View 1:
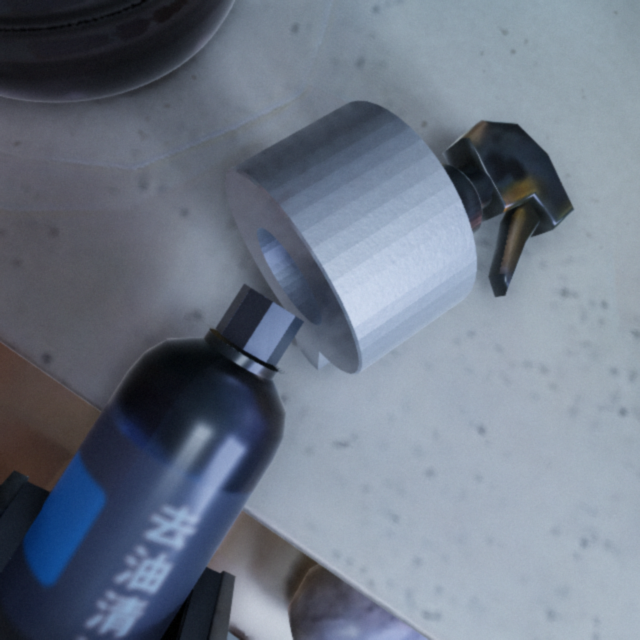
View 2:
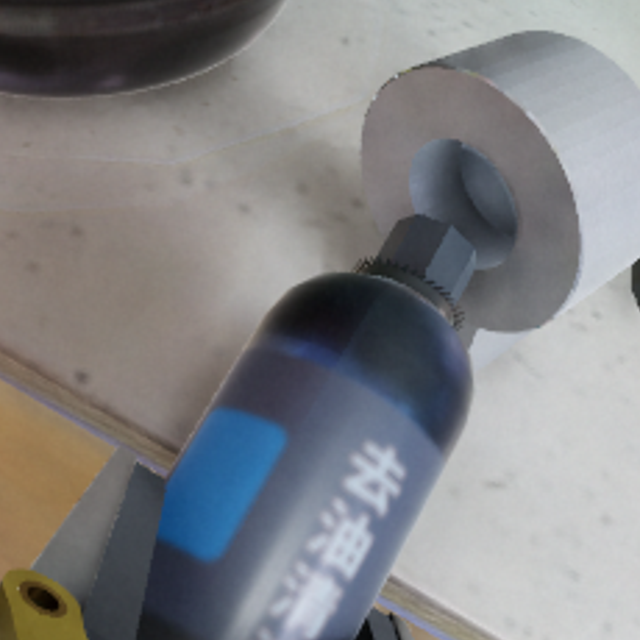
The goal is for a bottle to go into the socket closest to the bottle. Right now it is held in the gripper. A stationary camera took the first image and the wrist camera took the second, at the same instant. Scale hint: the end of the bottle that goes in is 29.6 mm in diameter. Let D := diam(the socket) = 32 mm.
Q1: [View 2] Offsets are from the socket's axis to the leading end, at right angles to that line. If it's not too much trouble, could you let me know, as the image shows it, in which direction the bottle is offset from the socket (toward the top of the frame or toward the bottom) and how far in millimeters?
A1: Toward the bottom of the frame, 5.2 mm
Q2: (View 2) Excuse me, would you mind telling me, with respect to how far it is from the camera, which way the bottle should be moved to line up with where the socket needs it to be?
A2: Nearer the camera
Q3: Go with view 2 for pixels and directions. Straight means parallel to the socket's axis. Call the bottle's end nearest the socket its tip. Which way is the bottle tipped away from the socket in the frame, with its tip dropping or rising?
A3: rising
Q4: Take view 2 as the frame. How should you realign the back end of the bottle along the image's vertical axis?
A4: Tilt it up
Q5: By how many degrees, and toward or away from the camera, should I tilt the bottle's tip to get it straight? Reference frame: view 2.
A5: 4.8 degrees, away from the camera.
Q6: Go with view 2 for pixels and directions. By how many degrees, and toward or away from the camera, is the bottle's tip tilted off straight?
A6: 4.8 degrees, toward the camera.
